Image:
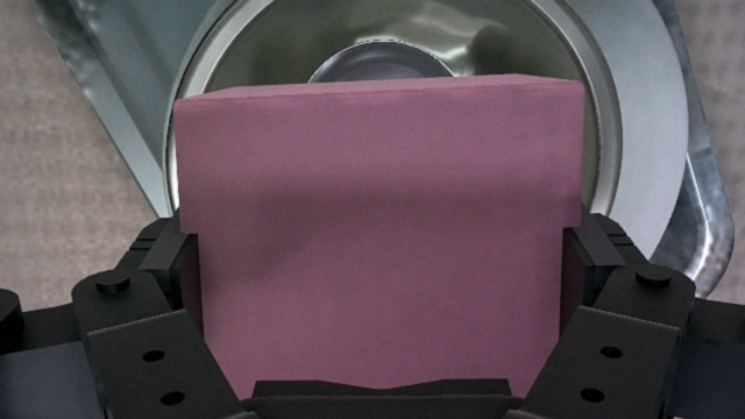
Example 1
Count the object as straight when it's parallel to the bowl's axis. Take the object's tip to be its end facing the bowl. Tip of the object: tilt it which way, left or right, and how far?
2° to the left
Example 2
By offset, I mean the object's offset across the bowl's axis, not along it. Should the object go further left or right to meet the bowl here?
right
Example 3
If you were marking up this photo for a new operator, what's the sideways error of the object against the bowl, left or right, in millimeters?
Left, 9.6 mm
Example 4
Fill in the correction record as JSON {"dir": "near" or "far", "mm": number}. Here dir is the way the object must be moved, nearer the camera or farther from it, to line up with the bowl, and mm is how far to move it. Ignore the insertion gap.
{"dir": "far", "mm": 2.9}
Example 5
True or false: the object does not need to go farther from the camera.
False
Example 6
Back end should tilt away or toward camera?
away
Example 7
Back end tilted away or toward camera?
toward
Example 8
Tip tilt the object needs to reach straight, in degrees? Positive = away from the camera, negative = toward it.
-11°
